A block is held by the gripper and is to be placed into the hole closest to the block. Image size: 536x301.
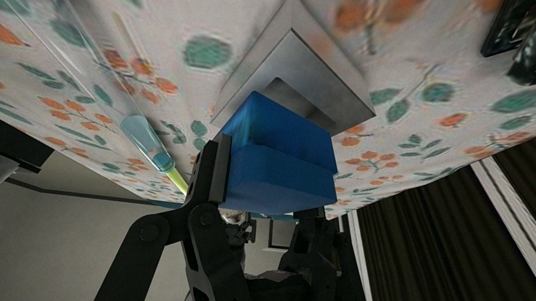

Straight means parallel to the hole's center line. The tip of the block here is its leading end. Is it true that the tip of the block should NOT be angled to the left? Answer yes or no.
yes

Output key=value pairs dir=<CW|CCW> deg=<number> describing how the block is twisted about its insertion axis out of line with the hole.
dir=CCW deg=3

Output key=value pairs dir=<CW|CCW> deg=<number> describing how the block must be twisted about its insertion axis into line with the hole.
dir=CW deg=3

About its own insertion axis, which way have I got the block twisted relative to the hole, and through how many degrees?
Counterclockwise, through 3 degrees.

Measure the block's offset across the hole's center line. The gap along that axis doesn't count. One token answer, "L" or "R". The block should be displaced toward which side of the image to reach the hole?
R

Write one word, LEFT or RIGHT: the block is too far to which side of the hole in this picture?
LEFT

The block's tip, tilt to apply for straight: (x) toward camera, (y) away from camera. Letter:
y

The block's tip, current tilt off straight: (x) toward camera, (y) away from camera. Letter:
x

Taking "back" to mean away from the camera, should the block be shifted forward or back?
back
